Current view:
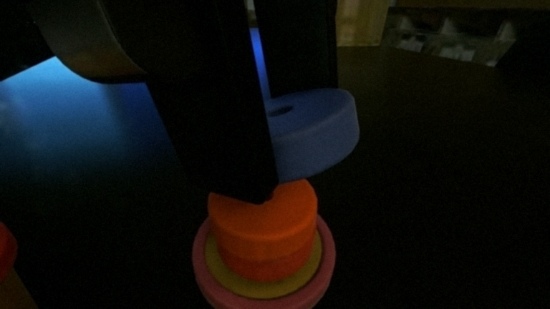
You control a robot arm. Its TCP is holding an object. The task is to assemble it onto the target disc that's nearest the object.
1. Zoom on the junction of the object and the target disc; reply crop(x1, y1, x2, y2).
crop(200, 19, 490, 309)
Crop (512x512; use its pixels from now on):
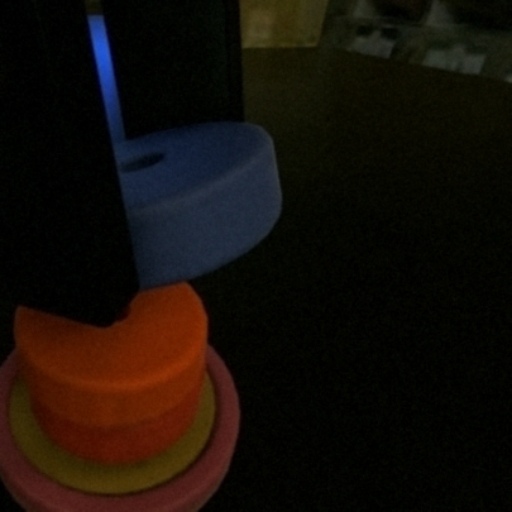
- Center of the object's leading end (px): [160, 227]
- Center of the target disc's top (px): [112, 308]
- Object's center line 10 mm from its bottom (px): [142, 168]
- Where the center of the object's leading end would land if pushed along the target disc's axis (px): [152, 326]
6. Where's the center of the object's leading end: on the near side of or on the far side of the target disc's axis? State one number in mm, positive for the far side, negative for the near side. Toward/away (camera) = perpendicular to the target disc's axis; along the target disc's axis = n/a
-4.5
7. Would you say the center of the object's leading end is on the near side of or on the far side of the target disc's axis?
Near side
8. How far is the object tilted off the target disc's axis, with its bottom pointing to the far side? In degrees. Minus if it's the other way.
-5
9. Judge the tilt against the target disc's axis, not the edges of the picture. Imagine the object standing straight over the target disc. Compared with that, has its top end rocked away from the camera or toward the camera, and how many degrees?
Away from the camera, 5 degrees.
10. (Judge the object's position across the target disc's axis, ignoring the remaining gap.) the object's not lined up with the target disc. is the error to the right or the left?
to the right
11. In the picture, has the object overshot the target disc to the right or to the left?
It has overshot to the right.
